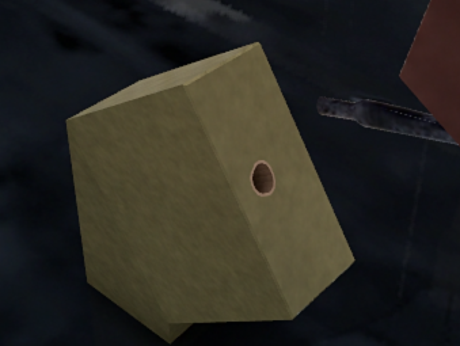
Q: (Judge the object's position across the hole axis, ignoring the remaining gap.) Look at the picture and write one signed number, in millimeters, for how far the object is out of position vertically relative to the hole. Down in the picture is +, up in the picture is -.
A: -10 mm

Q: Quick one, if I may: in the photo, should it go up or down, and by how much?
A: Down, 10 mm

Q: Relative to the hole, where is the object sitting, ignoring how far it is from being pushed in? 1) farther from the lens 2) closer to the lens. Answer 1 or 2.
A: 1

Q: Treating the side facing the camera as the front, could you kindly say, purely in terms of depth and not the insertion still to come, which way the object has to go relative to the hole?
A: Toward the front

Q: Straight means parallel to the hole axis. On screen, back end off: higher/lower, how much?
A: Lower, 17°
